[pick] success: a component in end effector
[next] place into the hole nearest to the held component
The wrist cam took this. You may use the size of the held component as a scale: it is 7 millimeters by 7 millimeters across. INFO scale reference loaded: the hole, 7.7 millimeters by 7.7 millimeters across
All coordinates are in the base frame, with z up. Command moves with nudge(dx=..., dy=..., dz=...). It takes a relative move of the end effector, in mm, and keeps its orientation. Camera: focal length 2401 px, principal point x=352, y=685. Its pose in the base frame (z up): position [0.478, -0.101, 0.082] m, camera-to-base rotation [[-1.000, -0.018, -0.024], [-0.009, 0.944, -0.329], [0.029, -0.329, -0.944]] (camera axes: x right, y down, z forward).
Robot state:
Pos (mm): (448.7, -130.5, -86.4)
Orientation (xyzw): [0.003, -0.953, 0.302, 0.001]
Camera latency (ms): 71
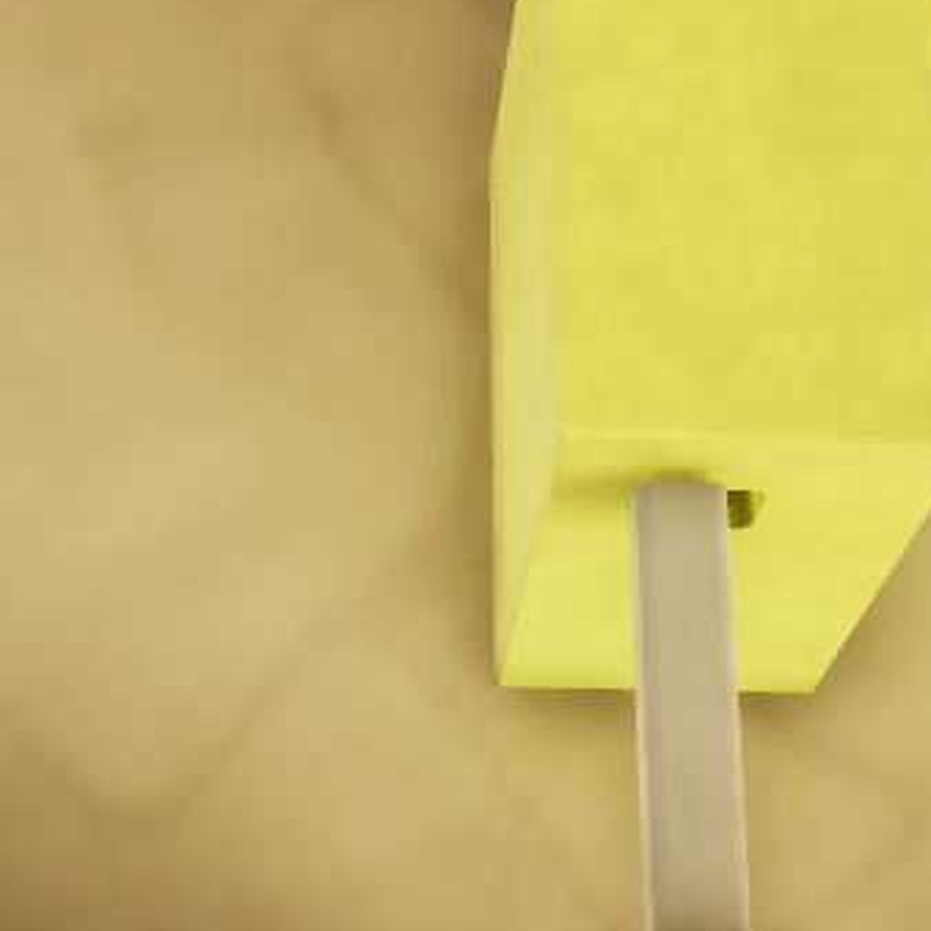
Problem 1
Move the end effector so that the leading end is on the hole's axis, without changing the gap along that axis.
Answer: nudge(dx=-3.6, dy=0.0, dz=-4.8)
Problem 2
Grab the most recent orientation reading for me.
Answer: [0.003, -0.953, 0.302, 0.001]
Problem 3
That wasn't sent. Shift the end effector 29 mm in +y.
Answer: nudge(dx=0.0, dy=29.0, dz=0.0)
